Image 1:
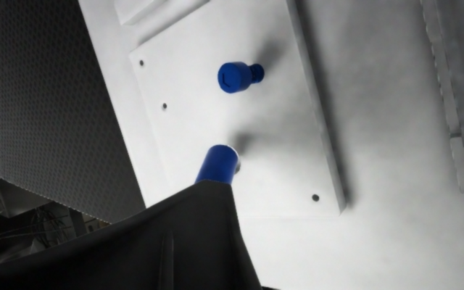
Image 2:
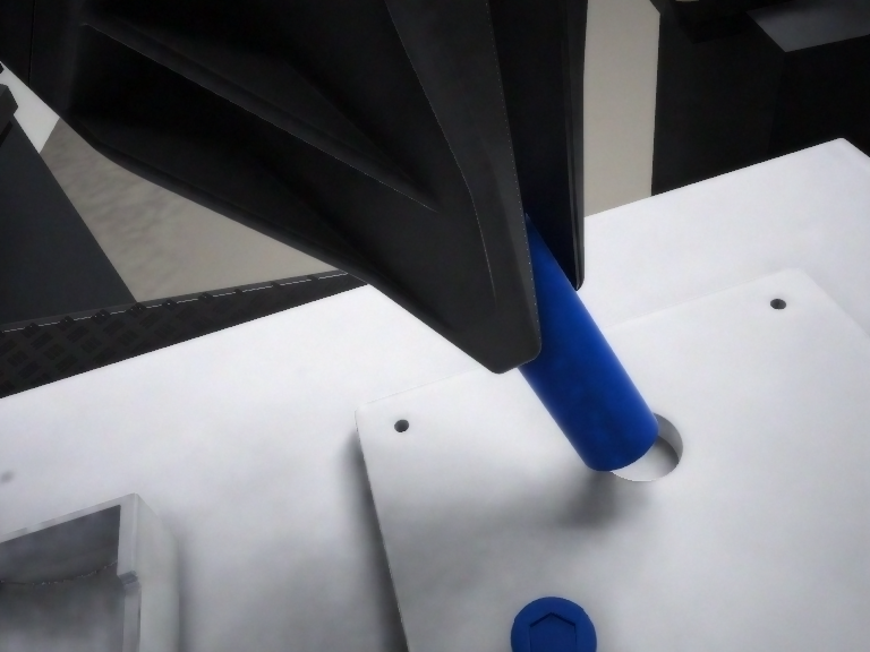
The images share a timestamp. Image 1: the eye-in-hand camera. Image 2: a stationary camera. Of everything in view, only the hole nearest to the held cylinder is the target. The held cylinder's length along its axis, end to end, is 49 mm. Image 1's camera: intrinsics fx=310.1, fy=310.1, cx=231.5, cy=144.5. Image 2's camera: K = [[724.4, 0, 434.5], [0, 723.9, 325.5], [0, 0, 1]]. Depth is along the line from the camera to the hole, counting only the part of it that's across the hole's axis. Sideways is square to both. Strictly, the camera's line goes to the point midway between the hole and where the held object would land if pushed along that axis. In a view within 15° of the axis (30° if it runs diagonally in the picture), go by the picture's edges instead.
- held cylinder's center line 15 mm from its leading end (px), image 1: (215, 176)
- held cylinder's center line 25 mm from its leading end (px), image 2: (554, 343)
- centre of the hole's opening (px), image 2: (638, 443)
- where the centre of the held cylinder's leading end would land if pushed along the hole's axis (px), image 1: (233, 152)
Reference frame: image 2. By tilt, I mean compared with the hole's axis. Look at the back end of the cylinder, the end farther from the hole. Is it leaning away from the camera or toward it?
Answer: Away
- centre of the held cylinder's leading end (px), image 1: (222, 157)
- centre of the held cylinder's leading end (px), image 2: (620, 441)
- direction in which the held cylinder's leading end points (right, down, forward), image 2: [0.55, 0.75, 0.36]
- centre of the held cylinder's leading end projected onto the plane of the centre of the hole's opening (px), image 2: (619, 467)
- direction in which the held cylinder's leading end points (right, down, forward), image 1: [0.18, -0.55, 0.82]
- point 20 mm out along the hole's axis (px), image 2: (641, 382)
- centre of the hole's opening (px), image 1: (227, 160)
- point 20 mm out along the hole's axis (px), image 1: (201, 172)
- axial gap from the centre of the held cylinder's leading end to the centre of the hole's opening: 9 mm
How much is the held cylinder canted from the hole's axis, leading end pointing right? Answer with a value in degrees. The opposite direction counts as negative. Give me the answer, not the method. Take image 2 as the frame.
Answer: 28
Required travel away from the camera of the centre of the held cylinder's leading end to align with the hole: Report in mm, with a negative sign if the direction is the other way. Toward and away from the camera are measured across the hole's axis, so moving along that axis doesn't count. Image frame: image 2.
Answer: 6
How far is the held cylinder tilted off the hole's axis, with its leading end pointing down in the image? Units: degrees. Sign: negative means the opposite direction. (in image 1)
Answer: -26
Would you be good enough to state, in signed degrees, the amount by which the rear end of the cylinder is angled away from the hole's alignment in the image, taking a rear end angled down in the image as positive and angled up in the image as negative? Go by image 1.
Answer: +26°
